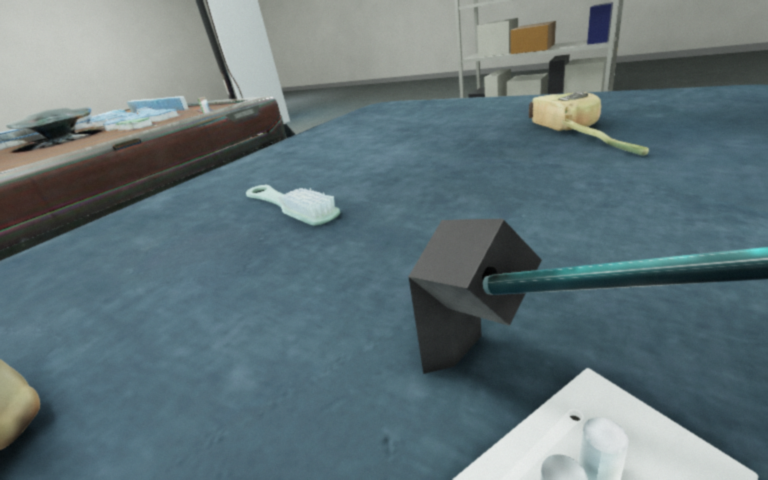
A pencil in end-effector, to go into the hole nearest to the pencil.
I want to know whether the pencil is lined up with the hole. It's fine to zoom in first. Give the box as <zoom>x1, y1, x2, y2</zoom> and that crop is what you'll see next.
<zoom>430, 230, 550, 350</zoom>
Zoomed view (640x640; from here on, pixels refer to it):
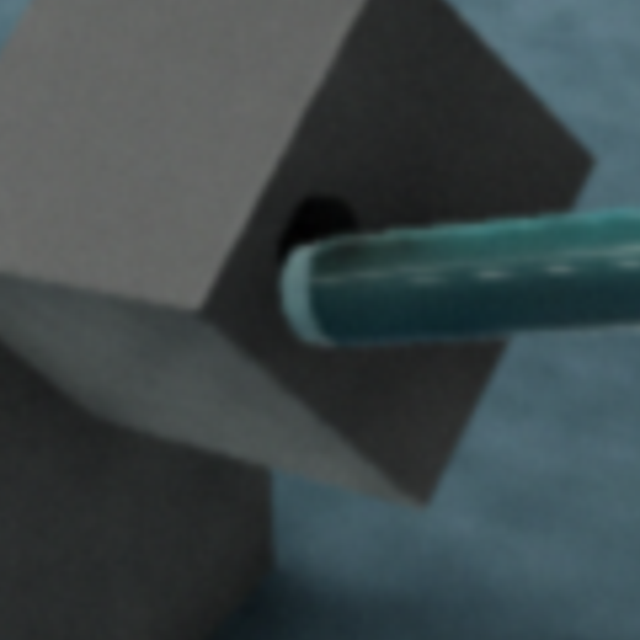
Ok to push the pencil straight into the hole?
No. Tilt the pencil's back end 12° down in the image and 9° toward the camera, pivoting on its leading end. Shift the pencil 3 mm up in the image and 4 mm away from the camera. Then slide it straight in.
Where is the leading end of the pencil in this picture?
[302, 295]
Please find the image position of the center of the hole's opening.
[321, 251]
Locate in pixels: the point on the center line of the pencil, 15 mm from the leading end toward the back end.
[510, 278]
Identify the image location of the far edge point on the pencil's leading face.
[331, 301]
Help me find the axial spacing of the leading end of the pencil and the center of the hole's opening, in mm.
2
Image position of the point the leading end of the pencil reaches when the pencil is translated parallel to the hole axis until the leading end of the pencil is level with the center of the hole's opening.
[277, 290]
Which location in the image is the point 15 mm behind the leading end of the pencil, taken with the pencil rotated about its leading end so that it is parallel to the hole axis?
[484, 328]
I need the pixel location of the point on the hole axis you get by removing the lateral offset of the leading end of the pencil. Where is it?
[347, 255]
